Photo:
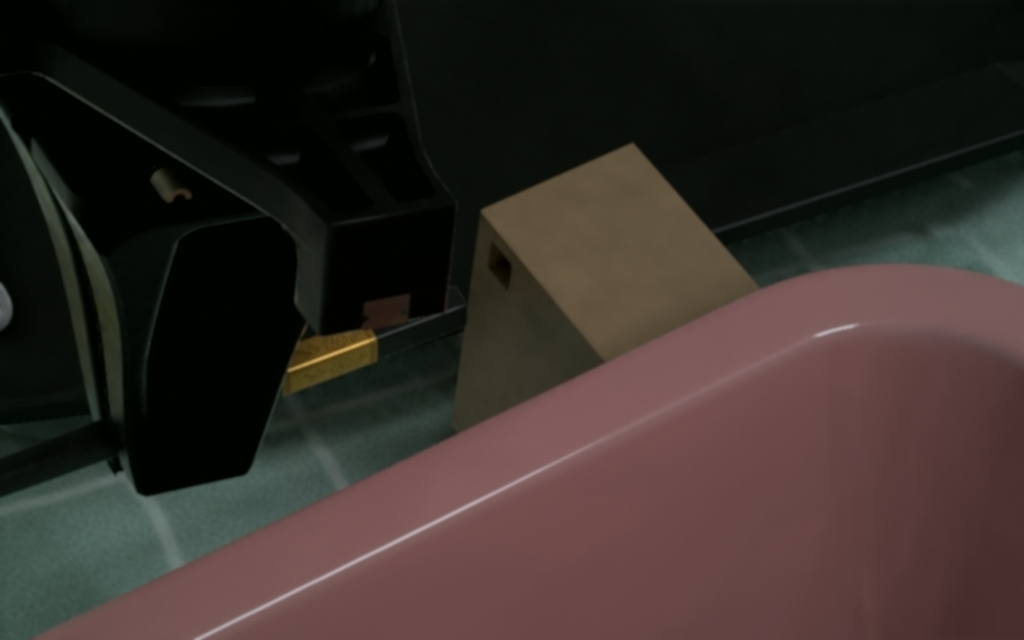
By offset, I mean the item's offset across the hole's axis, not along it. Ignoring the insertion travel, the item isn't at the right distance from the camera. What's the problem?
It's too far from the camera.
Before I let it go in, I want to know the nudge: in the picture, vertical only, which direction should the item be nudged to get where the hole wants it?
Up
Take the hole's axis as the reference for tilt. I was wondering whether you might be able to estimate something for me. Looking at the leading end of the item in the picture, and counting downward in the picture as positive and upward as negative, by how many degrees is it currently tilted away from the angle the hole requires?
+4°
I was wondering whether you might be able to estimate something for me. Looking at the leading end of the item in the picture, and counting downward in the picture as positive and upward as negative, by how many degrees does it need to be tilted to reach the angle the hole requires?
-4°
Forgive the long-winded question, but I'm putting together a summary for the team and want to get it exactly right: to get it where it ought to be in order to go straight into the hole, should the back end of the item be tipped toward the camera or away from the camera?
Toward
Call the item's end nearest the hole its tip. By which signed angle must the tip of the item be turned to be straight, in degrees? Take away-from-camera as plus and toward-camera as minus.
+6°
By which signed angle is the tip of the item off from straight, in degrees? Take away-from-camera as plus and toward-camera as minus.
-6°
